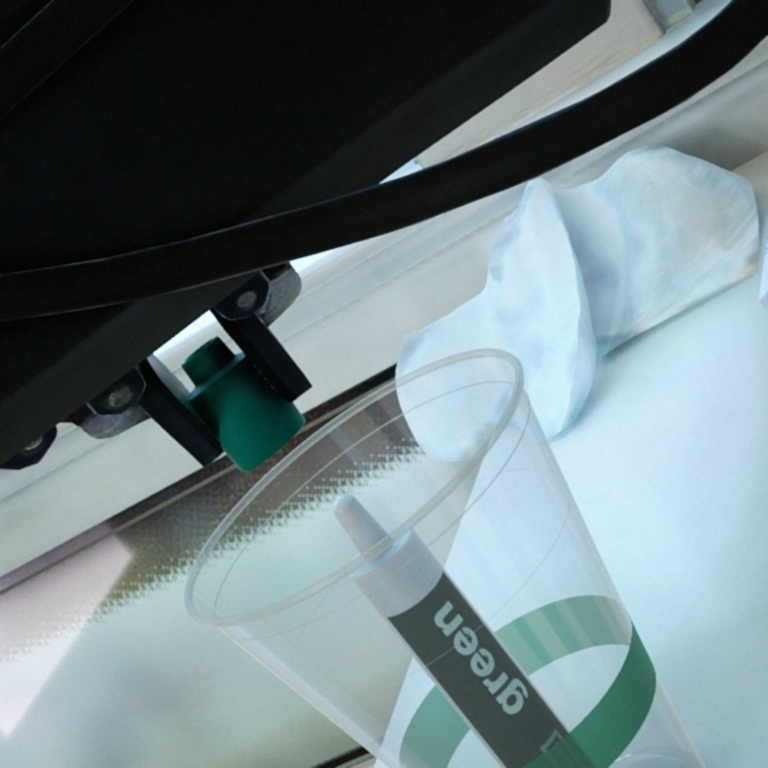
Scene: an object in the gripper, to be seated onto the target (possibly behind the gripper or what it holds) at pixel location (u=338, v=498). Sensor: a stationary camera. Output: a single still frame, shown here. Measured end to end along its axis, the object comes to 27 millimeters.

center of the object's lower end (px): (275, 447)
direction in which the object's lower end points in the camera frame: [0.60, 0.79, 0.15]
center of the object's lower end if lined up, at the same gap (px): (292, 439)
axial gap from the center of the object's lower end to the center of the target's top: 17 mm

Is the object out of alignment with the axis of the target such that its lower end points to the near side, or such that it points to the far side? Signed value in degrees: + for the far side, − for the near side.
-7

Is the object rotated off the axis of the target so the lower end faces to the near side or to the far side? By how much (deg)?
near side, 7°
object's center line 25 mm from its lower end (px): (205, 357)

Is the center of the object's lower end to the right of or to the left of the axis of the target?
left

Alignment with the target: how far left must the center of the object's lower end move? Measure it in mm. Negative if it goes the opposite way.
-4

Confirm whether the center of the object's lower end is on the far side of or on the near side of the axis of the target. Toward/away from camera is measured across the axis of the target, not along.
far side

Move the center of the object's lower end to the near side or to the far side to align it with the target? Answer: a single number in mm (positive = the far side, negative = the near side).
-4
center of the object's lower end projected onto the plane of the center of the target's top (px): (321, 505)
